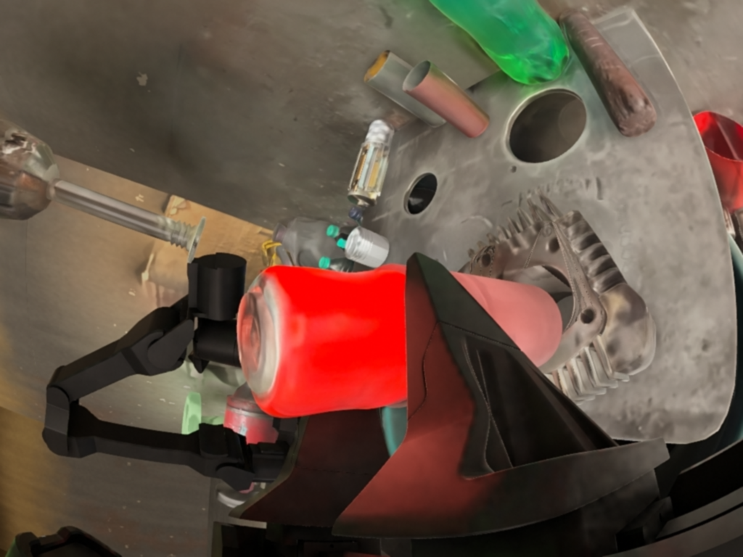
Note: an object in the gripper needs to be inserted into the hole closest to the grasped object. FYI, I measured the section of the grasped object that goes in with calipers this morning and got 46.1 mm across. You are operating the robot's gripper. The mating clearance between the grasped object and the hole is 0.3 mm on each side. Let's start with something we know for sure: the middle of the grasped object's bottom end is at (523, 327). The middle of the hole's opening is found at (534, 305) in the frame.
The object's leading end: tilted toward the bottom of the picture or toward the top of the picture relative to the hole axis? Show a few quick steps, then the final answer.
Leading end at (523, 327)
50 mm back along its center line: (470, 331)
If it were straight, that would be at (469, 307)
The difference has a component of 21.1 px toward the bottom of the picture
At about 2.36 px/mm, that's 21.1 / 2.36 = 8.9 mm
Its rear end leans asin(8.9 / 50) = 10° that way, so its leading end points toward the top of the picture
So: Up

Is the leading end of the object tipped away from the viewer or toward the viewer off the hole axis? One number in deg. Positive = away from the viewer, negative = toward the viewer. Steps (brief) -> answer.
Leading end at (523, 327)
50 mm back along its center line: (470, 331)
If it were straight, that would be at (469, 307)
The difference has a component of 9.1 px toward the viewer
At about 1.83 px/mm, that's 9.1 / 1.83 = 5.0 mm
Its rear end leans asin(5.0 / 50) = 6° that way, so its leading end points away from the viewer
So: 6

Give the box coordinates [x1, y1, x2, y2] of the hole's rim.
[499, 265, 572, 348]

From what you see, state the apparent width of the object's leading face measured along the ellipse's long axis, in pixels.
85

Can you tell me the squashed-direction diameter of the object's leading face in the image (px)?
74

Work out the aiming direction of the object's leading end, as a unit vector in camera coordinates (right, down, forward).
[0.80, 0.08, 0.60]

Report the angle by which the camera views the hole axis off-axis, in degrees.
29

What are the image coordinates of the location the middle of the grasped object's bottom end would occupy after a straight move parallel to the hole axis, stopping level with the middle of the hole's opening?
(529, 329)

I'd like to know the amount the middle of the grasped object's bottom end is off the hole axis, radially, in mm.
13.6
